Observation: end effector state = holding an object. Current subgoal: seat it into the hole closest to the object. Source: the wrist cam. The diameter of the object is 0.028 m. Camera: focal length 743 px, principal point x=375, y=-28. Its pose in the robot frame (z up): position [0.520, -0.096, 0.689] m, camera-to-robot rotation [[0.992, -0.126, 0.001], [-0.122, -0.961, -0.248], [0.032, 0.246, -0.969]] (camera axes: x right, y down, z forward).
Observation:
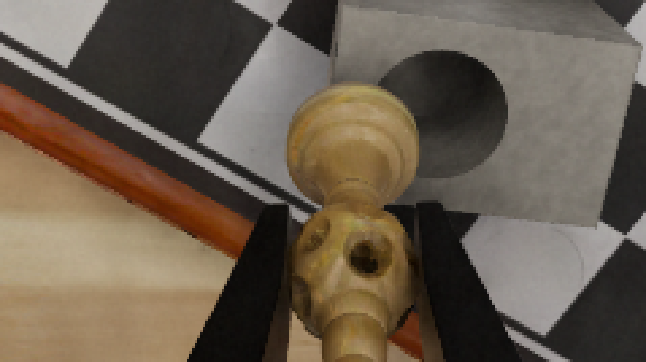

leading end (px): x=352, y=135
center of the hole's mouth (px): x=438, y=115
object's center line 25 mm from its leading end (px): x=351, y=208
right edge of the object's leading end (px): x=415, y=128
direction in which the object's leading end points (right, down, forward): [-0.02, -0.33, 0.95]
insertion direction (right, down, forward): [-0.03, -0.25, 0.97]
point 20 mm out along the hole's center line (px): x=450, y=160
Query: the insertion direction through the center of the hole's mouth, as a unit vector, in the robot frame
[0.00, 0.00, -1.00]
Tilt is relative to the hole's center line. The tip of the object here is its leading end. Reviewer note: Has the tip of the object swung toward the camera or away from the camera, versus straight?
The tip has swung 5° toward the camera.
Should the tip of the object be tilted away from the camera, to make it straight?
Yes
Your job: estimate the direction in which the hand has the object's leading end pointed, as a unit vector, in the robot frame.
[0.02, 0.08, -1.00]
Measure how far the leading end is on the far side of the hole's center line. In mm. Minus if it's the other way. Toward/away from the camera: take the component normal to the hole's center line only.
0
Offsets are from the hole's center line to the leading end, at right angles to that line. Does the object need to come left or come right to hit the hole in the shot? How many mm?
Right, 19 mm
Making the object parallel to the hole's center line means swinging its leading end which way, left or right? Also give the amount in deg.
left, 1 deg
